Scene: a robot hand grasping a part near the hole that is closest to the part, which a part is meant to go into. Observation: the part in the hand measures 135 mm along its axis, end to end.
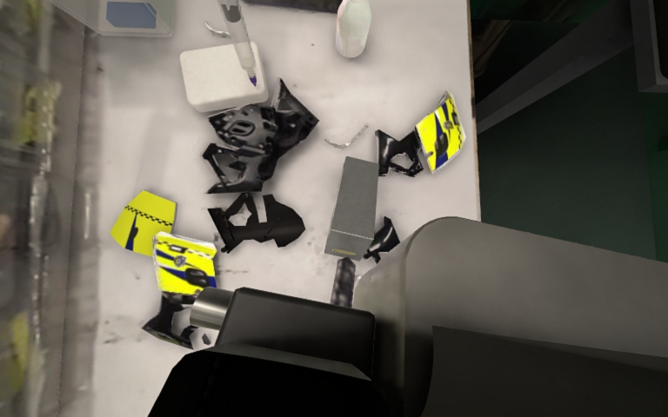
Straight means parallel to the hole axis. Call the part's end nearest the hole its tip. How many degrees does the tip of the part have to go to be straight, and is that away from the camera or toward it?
4.4°, away from the camera

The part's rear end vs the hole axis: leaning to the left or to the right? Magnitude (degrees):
0.8 degrees right

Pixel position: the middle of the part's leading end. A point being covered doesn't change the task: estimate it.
(347, 256)

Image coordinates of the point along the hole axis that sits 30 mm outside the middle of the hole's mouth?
(336, 300)

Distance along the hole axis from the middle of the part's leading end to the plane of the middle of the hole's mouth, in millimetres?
2.9 mm

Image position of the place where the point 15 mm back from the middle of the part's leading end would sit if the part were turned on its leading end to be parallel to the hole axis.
(343, 280)

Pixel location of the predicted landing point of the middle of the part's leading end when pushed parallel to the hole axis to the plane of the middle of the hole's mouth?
(347, 252)

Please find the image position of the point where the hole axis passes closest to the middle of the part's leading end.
(343, 256)

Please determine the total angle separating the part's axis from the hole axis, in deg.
4.5
